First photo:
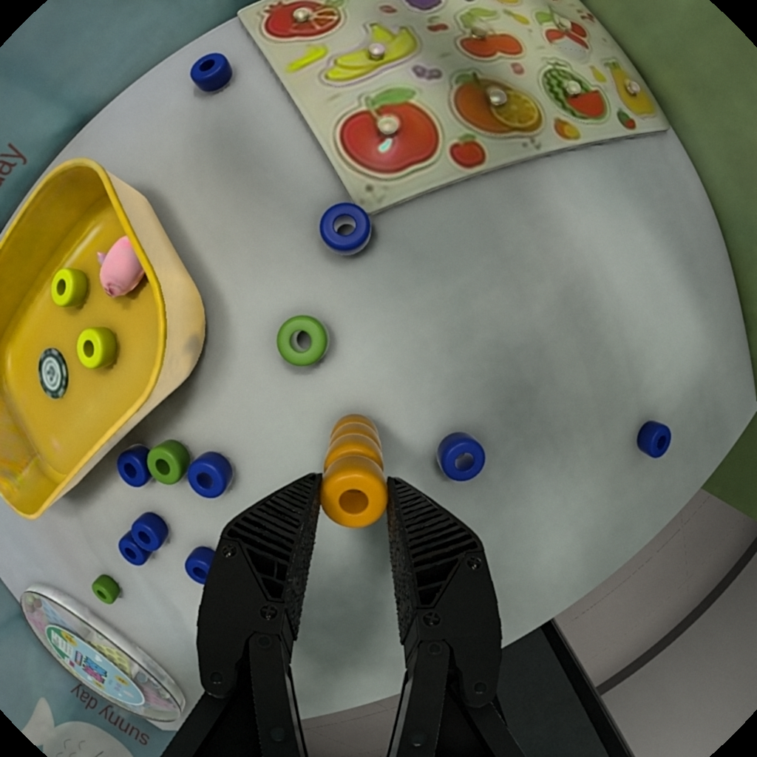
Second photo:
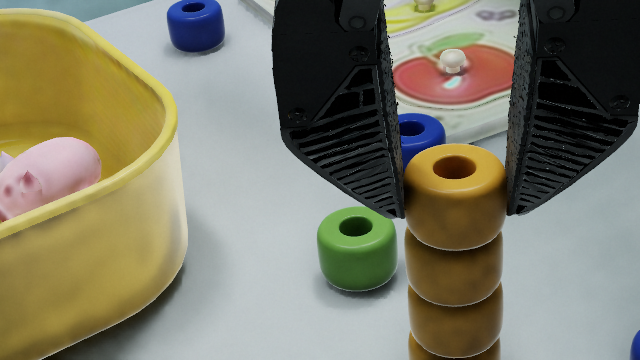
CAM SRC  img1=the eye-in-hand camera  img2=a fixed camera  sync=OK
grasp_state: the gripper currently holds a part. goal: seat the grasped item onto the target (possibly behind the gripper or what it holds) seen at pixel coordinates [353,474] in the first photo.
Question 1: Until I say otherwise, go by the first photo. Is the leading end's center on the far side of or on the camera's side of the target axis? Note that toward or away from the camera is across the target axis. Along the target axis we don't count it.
Far side
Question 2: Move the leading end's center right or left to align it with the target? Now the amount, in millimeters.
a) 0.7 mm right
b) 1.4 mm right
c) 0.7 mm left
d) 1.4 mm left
c
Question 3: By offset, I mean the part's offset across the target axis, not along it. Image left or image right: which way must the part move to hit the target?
Image left
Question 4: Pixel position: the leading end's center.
(354, 481)
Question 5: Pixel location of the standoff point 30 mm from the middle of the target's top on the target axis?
(351, 508)
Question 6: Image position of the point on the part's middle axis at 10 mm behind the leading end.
(354, 491)
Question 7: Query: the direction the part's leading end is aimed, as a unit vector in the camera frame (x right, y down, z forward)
[-0.05, -0.16, 0.99]
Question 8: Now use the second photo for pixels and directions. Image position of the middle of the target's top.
(453, 226)
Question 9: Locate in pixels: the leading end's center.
(455, 224)
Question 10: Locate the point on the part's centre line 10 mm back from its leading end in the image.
(455, 194)
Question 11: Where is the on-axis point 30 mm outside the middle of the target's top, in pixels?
(450, 135)
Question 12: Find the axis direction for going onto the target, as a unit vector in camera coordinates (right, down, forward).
[0.09, 0.83, 0.55]
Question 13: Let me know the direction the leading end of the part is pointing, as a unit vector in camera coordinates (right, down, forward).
[0.08, 0.83, 0.55]
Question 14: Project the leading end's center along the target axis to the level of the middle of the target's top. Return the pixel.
(455, 231)
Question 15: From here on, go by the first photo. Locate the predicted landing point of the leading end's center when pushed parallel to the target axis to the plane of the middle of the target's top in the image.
(354, 479)
